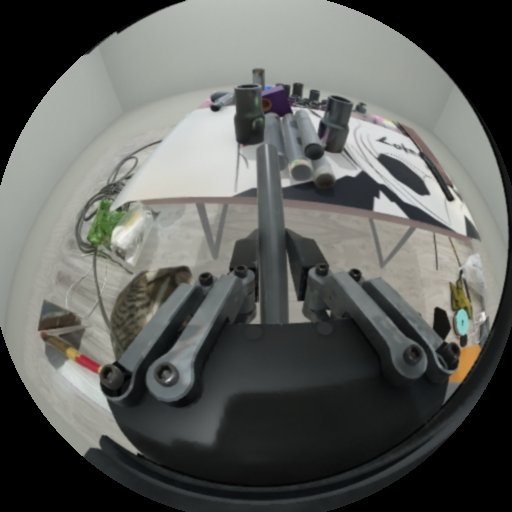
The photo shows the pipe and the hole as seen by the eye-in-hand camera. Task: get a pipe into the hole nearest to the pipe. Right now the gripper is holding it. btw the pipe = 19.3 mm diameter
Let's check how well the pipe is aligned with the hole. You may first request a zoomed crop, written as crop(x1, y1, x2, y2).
crop(170, 60, 350, 240)
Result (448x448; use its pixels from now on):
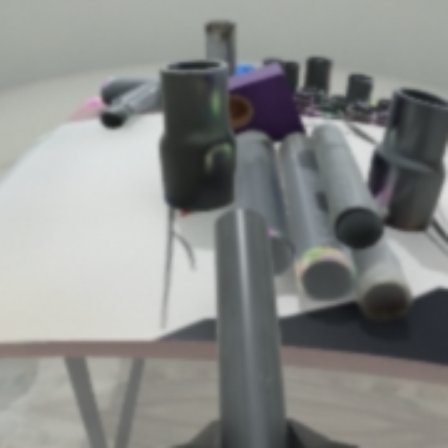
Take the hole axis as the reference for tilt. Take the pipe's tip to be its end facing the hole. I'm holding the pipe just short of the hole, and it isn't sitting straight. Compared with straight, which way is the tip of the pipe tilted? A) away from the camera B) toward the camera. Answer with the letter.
B
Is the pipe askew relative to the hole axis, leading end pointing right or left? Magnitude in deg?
Left, 3 degrees
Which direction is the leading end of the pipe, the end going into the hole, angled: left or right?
left
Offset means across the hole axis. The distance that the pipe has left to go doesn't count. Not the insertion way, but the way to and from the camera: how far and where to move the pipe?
6.0 mm farther from the camera
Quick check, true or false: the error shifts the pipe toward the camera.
True
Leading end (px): (241, 226)
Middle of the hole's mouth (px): (233, 111)
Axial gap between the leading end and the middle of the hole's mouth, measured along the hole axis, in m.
Can't tell exactly from this far: roughly 0.1500 to 0.1830 m. A closer look would settle it.
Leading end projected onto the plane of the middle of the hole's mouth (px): (239, 103)
